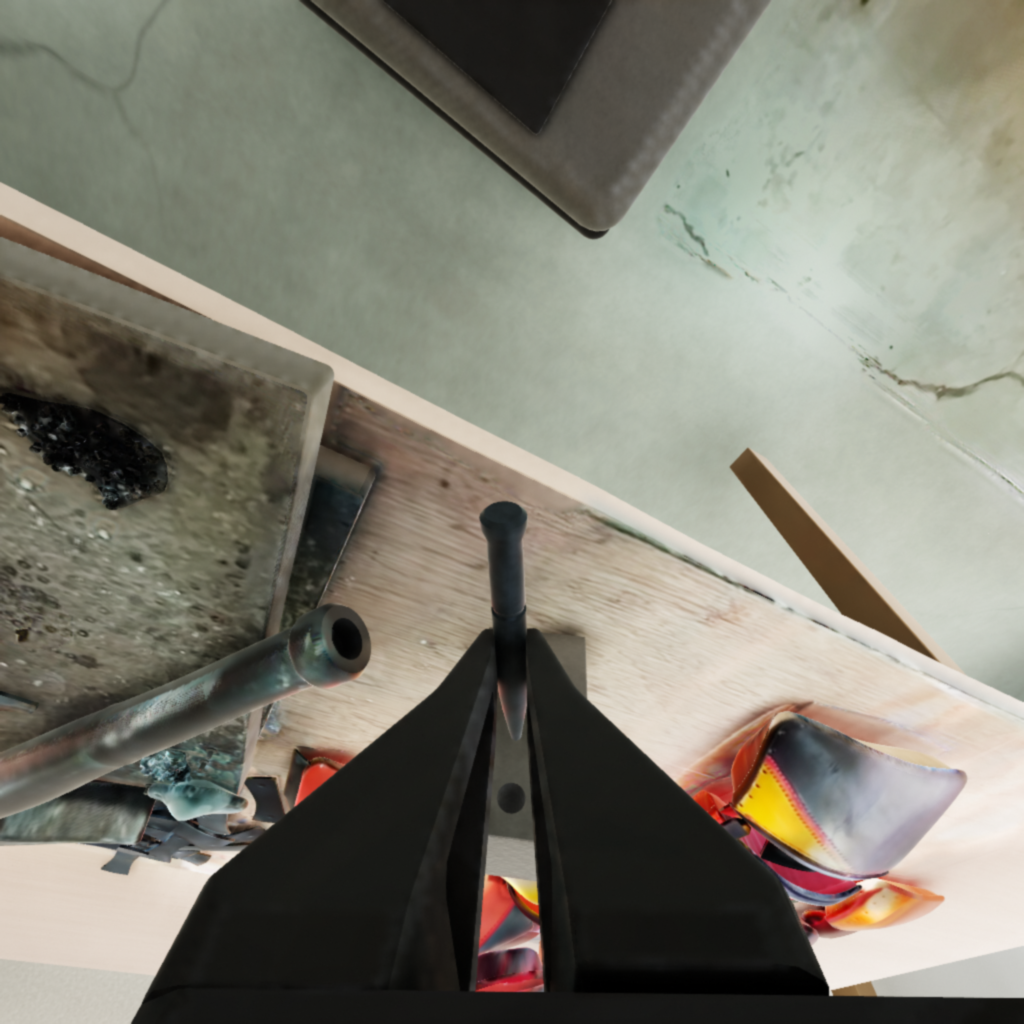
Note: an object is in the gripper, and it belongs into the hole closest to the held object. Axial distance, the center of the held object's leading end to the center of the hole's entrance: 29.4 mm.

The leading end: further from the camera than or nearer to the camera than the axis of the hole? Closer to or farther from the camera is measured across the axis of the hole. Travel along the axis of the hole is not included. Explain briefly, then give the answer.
Leading end at (516, 735), hole at (511, 797)
Gap along the axis ≈ 29.4 mm
Pushed straight in, it lands at (512, 784)
Its miss has a component of 13.2 px further from the camera
Scale that way ≈ 3.35 px/mm
Offset = 13.2 / 3.35 = 3.9 mm
=> further
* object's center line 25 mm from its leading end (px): (513, 682)
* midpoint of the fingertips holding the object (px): (511, 648)
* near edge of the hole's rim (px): (510, 813)
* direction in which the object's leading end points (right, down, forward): [0.03, 0.82, 0.58]
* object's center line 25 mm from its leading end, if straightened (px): (519, 682)
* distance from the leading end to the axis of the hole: 4.0 mm
